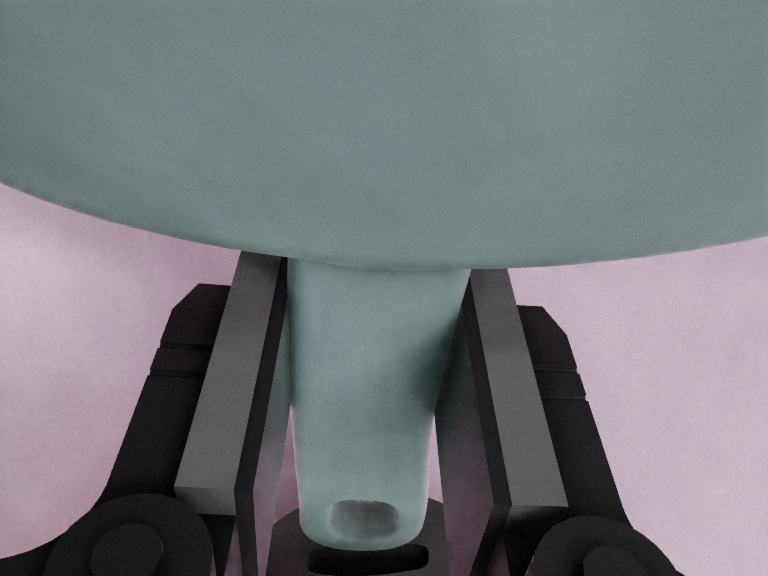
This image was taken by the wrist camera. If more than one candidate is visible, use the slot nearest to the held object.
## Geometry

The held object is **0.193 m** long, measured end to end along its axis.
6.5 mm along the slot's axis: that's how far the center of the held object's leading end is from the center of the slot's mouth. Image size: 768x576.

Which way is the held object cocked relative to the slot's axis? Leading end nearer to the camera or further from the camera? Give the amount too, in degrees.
further, 32°
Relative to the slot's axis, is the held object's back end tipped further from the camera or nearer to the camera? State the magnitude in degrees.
nearer, 32°
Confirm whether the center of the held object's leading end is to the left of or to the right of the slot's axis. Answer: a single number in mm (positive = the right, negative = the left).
-0.6
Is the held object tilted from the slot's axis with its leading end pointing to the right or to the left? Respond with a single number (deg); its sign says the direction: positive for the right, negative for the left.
-1
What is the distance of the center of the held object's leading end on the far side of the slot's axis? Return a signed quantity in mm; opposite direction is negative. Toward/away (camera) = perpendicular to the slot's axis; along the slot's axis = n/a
-0.4
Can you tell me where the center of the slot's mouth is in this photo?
[367, 559]
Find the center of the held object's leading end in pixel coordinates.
[363, 532]
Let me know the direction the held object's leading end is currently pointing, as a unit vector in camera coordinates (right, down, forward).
[-0.02, 0.67, 0.74]
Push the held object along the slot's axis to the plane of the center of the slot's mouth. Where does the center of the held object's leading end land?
[365, 560]
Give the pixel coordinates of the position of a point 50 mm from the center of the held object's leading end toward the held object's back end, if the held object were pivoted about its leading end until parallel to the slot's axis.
[348, 281]
